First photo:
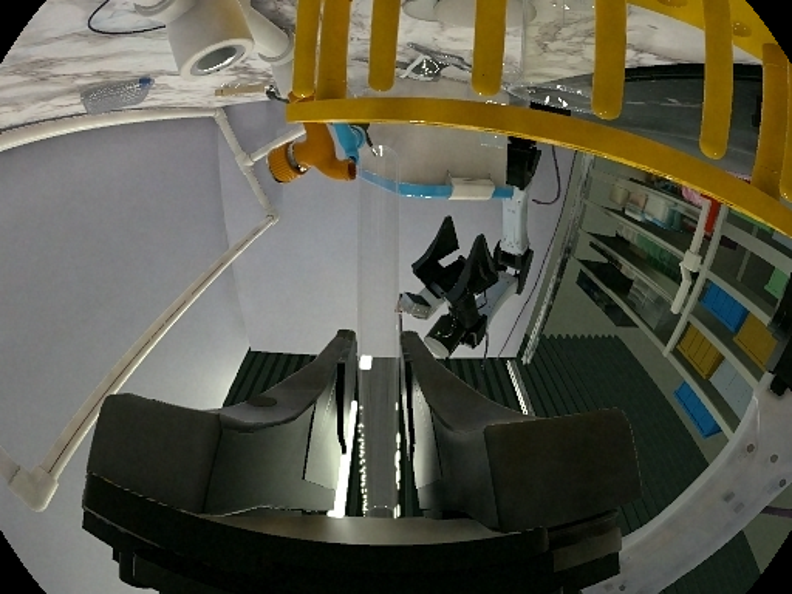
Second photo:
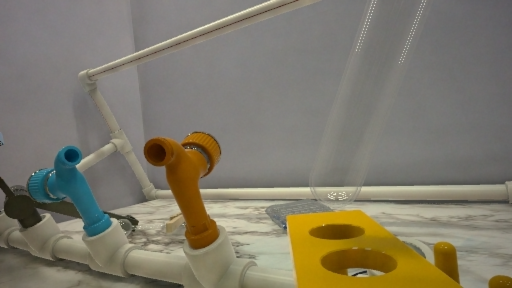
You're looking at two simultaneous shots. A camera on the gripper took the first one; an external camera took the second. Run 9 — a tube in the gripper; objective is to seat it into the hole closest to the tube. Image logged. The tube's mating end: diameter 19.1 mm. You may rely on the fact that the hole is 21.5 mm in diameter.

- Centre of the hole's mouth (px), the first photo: [367, 121]
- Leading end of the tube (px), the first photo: [379, 146]
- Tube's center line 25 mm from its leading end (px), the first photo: [378, 195]
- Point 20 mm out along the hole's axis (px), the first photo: [365, 161]
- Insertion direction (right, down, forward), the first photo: [0.06, -0.87, -0.49]
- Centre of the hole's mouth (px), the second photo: [336, 231]
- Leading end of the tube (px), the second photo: [326, 204]
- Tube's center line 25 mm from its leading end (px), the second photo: [348, 144]
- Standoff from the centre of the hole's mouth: 12.3 mm
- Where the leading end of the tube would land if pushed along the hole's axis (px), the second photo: [329, 235]
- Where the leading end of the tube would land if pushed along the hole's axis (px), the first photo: [380, 121]
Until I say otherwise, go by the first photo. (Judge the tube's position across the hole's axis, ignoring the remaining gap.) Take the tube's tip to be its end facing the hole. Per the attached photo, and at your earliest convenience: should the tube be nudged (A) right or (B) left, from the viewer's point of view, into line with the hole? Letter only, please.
B
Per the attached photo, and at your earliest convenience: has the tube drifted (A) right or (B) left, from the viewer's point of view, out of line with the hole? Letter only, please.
A
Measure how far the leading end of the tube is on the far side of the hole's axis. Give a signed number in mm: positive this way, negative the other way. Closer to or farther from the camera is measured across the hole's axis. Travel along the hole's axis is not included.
0.4
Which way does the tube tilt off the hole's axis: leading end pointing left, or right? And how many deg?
1° left
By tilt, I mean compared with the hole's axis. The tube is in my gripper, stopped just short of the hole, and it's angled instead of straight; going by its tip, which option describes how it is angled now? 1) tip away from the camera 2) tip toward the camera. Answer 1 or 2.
1
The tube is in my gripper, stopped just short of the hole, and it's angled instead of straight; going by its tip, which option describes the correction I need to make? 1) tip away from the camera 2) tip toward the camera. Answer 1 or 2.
2
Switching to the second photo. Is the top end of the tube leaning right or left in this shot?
Right.
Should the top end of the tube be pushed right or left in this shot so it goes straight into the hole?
Left.
